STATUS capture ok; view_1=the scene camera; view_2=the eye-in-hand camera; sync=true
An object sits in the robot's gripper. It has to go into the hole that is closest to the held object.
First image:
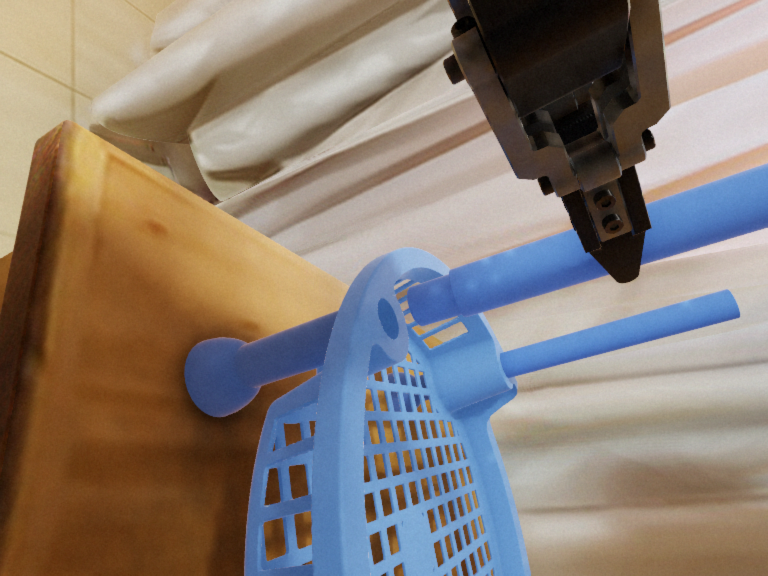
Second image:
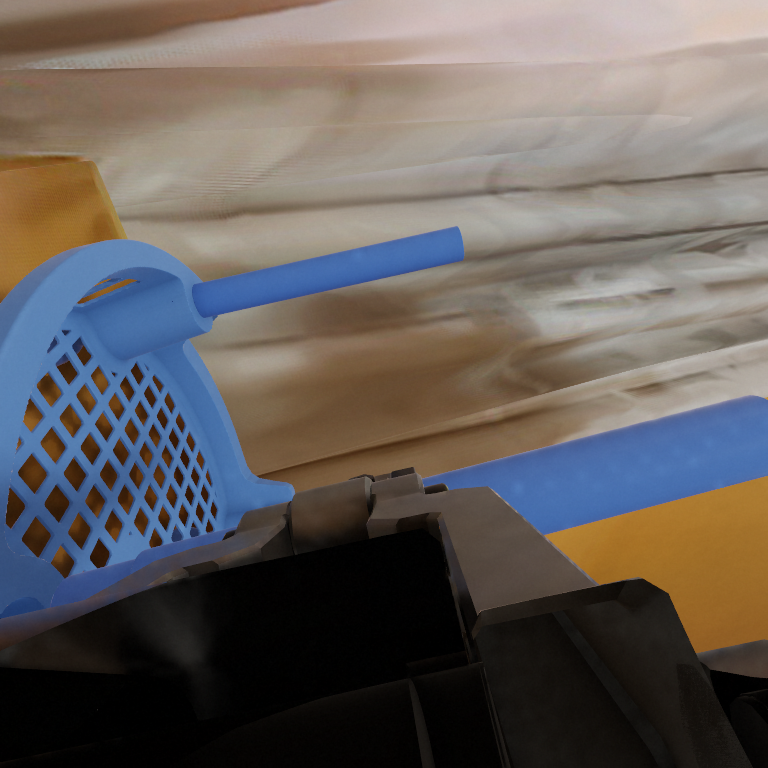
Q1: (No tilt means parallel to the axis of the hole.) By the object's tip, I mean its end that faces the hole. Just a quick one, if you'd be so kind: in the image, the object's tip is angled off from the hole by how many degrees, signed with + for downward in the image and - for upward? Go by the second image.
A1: +2°
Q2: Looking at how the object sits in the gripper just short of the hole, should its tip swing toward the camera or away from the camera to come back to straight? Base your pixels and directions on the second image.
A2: Its tip should swing 2° away from the camera.
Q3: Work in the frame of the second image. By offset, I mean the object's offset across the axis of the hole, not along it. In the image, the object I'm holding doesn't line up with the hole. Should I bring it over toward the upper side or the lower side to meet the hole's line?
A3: lower
